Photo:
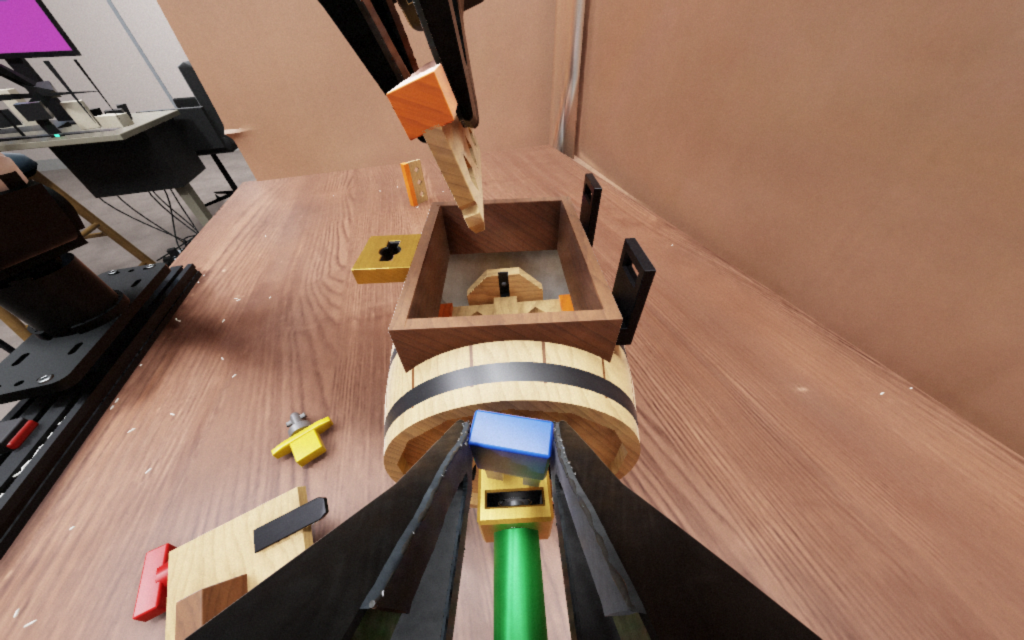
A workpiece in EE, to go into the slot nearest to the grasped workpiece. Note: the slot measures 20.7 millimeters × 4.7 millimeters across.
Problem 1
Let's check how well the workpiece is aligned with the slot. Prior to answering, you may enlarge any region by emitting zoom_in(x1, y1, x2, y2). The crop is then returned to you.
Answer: zoom_in(430, 360, 590, 520)
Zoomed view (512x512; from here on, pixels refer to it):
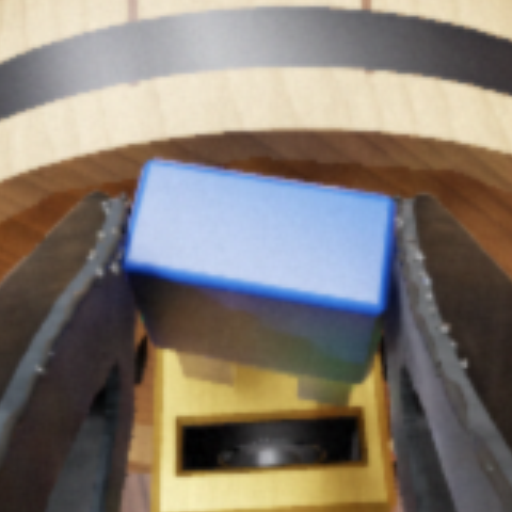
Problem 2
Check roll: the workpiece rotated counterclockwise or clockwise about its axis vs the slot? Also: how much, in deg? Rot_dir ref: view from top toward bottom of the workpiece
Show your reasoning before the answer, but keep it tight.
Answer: Across its bottom, its midline runs from (191, 366) to (346, 394)
Matched to the slot, that would run from (189, 384) to (346, 376)
So it's rolled about 12° clockwise
So: 12 deg clockwise
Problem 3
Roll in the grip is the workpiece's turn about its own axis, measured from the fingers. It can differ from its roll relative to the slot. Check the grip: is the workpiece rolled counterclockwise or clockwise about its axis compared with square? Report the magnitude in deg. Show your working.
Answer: Across its bottom, its midline runs from (191, 366) to (346, 394)
Square in the fingers, that would run from (190, 379) to (346, 380)
So it's rolled about 9° clockwise
So: 9 deg clockwise
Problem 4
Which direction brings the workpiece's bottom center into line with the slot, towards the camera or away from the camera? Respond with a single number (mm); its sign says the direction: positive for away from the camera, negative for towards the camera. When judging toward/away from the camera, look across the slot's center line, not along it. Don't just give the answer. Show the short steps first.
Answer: Bottom at (268, 380), slot at (270, 440)
Gap along the axis ≈ 1.5 mm
Pushed straight in, it lands at (268, 385)
Its miss has a component of 55.8 px away from the camera
Scale that way ≈ 8.97 px/mm
Offset = 55.8 / 8.97 = 6.2 mm
So: -6.2
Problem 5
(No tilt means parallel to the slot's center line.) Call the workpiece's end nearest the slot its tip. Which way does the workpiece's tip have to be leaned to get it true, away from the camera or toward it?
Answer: Toward
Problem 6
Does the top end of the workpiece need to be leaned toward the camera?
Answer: No
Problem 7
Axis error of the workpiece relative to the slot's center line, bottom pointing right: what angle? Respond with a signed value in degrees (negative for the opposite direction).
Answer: 0
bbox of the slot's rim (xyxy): [179, 410, 364, 472]
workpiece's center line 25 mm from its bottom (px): (264, 320)
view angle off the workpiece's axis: 13 deg
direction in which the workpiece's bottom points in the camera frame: [0.02, 0.63, 0.77]
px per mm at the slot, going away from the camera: 9.3
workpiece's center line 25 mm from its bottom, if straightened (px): (262, 288)
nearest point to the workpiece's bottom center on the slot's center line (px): (270, 436)
